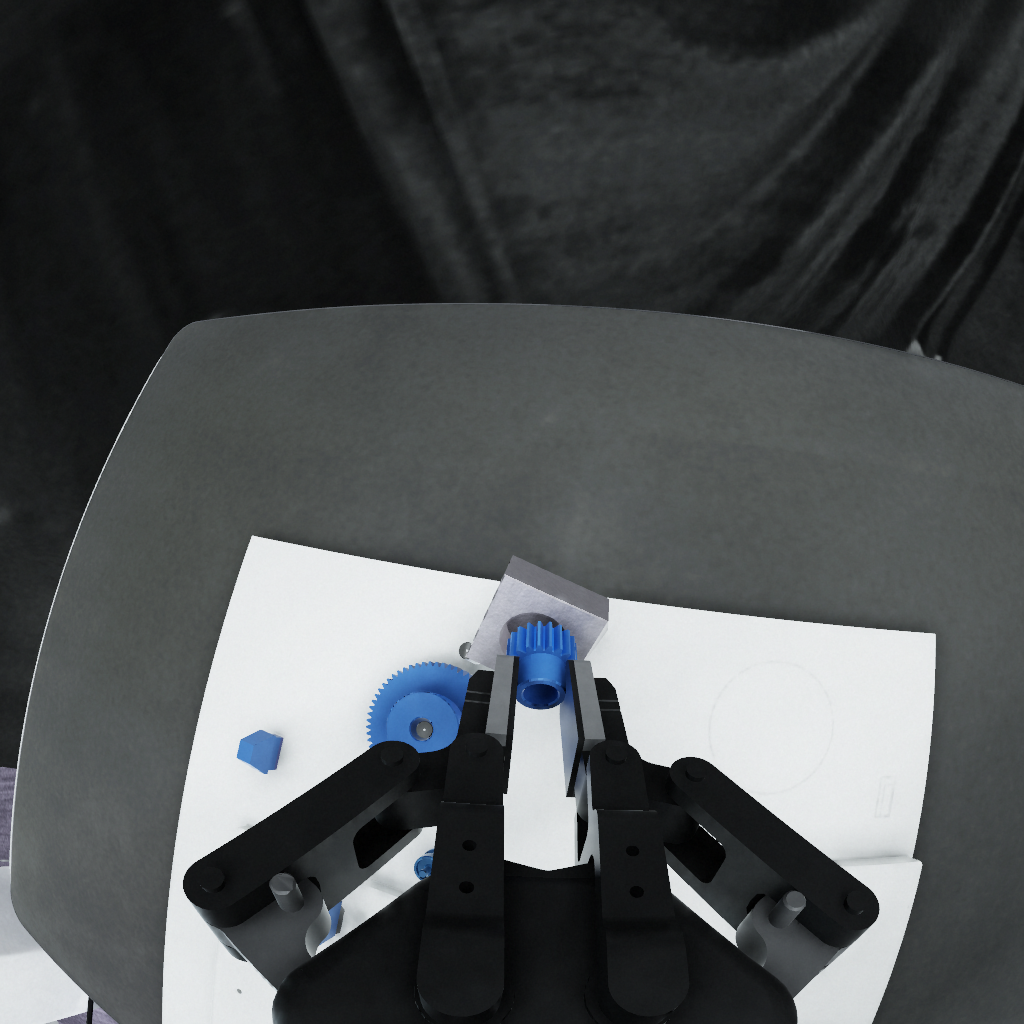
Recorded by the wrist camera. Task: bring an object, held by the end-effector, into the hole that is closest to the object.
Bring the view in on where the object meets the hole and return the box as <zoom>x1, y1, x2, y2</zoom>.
<zoom>510, 580, 690, 760</zoom>
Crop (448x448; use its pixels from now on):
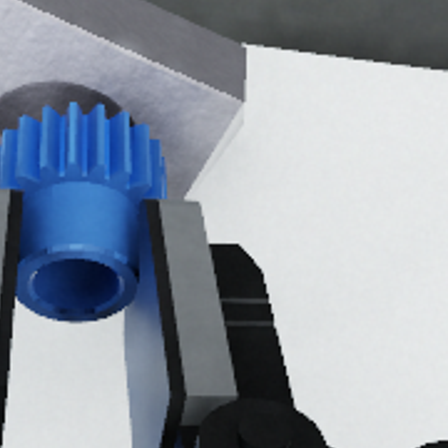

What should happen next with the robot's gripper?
Tilt the object's rear end 9.4° left and 11.7° to the near side, pivoting on its leading end. Move the object 3 mm left and 2 mm to the far side. Then slide it straight in.

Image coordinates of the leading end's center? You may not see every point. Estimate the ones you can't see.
(78, 162)

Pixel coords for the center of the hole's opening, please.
(59, 156)

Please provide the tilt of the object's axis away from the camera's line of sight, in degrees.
47.1

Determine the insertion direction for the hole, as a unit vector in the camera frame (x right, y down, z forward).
[0.18, -0.32, 0.93]

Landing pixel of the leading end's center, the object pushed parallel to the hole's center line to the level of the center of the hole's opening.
(82, 146)

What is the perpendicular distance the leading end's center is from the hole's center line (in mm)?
4
